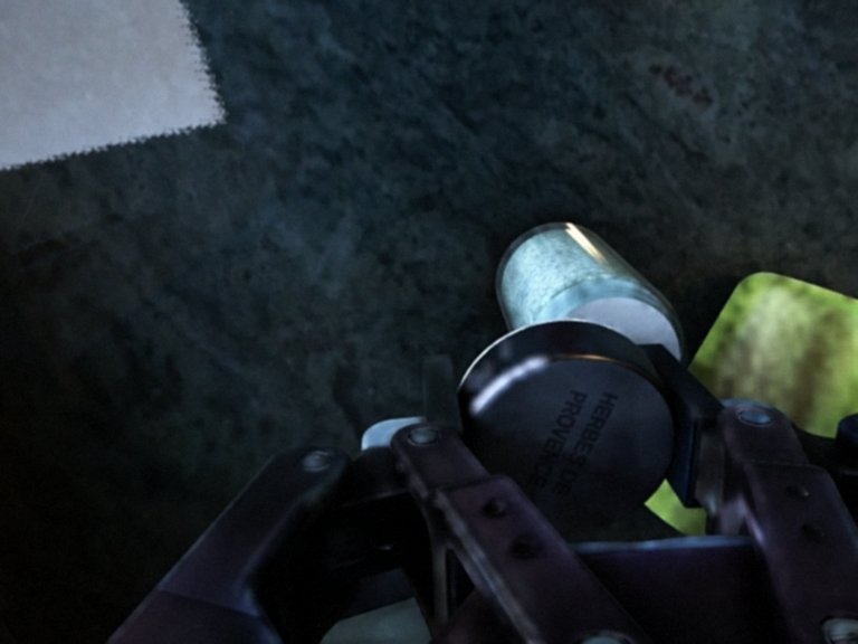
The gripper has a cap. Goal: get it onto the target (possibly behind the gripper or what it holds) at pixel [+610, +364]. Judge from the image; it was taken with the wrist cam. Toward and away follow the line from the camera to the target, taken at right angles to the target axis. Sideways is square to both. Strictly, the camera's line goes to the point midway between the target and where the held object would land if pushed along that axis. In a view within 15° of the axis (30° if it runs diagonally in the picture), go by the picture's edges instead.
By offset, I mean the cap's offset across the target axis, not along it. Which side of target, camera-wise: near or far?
Near.
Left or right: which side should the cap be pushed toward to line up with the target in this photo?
right
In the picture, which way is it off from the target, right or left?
left
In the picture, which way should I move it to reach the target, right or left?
right
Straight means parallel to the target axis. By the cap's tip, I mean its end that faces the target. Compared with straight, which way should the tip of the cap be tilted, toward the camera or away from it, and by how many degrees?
Away from the camera, 6.2°
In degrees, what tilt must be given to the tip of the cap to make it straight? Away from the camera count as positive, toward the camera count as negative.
+6.2°
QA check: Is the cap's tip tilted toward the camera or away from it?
The tip is tilted 6.2° toward the camera.
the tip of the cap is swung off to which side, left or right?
right
